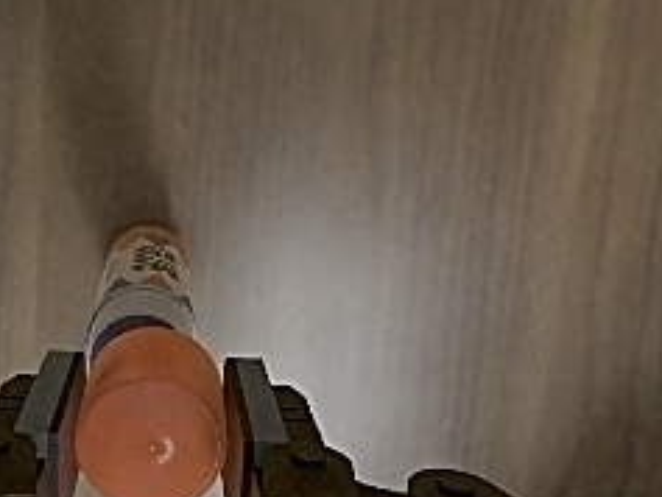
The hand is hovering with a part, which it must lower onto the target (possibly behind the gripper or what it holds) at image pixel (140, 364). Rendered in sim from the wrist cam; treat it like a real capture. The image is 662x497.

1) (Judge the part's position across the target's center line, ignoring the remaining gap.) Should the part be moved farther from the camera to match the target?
Yes

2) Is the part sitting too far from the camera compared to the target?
No

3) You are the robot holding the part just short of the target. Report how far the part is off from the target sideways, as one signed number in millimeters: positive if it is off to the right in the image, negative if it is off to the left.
+3.3 mm

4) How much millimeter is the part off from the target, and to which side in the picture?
3.3 mm to the right

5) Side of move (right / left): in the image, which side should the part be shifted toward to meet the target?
Left
